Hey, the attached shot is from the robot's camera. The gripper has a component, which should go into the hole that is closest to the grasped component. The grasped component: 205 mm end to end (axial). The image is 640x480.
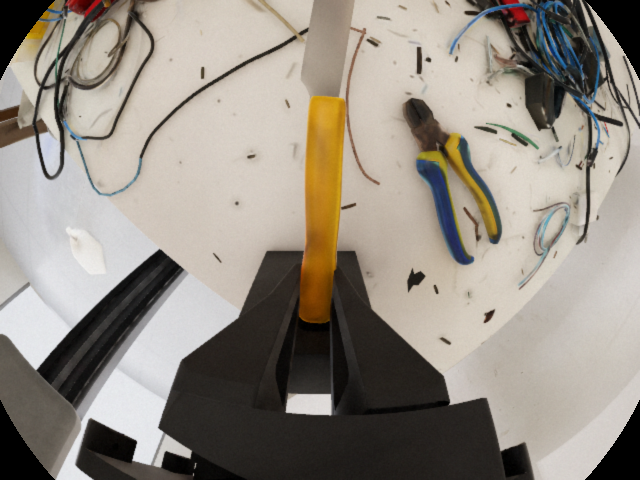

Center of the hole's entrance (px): [316, 323]
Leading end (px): [315, 319]
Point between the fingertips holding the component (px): [316, 274]
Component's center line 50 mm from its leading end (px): [320, 228]
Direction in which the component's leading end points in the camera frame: [-0.06, 0.92, 0.40]
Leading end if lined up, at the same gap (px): [316, 319]
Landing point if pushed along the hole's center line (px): [315, 323]
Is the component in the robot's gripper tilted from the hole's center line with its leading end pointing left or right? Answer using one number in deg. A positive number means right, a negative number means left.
-3
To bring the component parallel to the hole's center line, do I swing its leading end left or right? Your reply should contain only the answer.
Right
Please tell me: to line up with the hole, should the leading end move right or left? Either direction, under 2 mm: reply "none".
none
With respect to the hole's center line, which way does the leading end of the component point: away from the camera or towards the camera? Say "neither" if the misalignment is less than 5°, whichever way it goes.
neither
